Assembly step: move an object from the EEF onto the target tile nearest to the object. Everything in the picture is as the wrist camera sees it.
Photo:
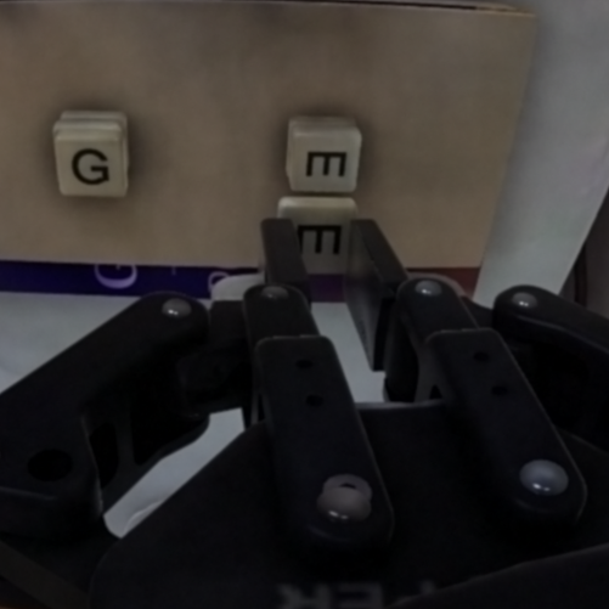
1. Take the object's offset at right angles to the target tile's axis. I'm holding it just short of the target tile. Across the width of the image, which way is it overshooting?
To the left.
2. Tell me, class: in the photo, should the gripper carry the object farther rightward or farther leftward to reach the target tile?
It should carry it farther rightward.
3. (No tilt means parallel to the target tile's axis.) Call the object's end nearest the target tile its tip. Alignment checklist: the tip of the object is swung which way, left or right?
left
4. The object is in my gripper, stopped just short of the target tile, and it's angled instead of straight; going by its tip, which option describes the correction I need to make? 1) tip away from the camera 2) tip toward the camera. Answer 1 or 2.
2
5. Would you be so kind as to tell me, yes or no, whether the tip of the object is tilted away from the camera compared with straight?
Yes
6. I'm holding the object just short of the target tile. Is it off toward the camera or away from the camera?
It's off away from the camera.
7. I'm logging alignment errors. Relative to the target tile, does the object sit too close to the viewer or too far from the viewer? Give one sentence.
It sits too far from the viewer.
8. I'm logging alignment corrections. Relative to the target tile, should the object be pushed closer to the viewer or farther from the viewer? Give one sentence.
It should be pushed closer to the viewer.
